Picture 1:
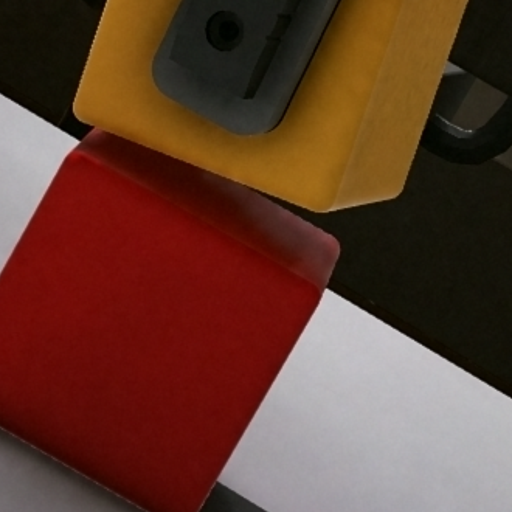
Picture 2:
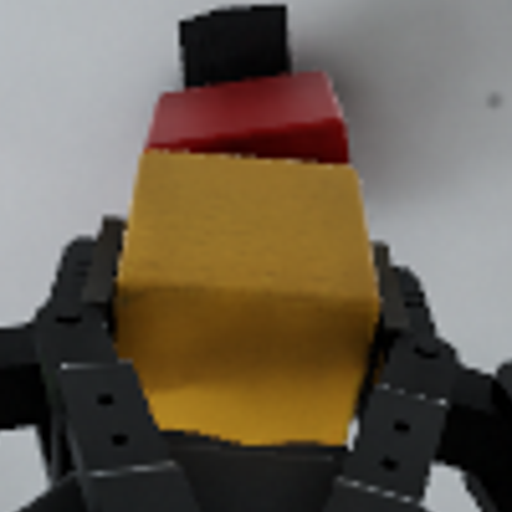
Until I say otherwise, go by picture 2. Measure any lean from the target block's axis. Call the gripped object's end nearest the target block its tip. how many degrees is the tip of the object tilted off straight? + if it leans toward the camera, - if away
+11°
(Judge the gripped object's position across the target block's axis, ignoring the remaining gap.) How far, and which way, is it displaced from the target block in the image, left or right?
4.0 mm left
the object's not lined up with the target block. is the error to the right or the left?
to the left
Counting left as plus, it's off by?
4.0 mm
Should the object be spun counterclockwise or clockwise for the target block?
Counterclockwise
